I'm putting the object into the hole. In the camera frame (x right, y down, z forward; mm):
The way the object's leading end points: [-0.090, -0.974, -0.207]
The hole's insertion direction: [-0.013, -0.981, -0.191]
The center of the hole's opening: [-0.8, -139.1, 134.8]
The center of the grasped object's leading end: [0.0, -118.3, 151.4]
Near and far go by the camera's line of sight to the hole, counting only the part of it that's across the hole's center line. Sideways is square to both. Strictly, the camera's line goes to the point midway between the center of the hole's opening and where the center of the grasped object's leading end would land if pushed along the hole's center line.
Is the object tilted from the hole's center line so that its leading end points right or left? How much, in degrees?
left, 4°
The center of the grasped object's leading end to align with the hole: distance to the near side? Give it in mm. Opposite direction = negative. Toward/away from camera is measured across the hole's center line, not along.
12
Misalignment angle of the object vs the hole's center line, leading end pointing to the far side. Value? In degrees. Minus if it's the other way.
-1
